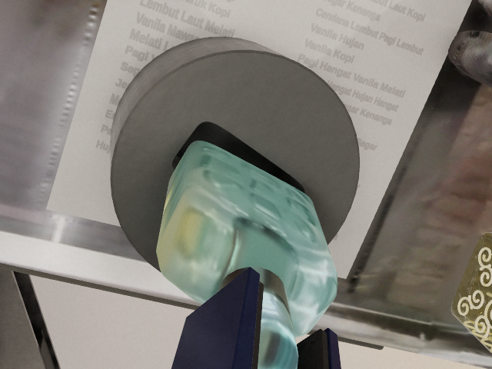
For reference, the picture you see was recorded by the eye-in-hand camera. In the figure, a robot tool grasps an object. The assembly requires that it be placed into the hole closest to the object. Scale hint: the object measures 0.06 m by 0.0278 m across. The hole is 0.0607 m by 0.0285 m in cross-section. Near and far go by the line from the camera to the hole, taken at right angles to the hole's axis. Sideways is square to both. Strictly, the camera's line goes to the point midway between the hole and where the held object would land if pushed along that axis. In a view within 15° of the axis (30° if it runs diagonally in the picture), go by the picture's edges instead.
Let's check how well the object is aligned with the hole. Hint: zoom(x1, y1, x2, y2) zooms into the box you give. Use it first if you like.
zoom(160, 79, 450, 369)
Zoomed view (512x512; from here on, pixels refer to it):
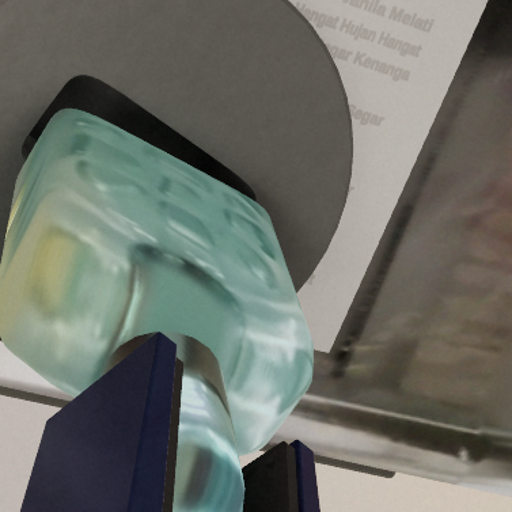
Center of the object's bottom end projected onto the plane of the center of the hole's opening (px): [135, 185]
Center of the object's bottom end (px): [144, 200]

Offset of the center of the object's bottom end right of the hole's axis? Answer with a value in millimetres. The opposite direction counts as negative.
-2.7

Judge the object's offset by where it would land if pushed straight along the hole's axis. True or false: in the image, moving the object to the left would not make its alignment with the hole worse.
False
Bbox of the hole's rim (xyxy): [10, 63, 266, 280]

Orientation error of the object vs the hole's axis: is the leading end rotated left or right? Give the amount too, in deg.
10° right
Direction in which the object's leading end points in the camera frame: [-0.04, -0.40, 0.92]

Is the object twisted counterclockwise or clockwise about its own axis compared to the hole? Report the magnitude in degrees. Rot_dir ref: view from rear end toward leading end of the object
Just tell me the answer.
8° counterclockwise

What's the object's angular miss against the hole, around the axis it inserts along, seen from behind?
8 degrees counterclockwise
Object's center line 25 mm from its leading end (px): [149, 247]
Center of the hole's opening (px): [142, 177]
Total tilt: 10°
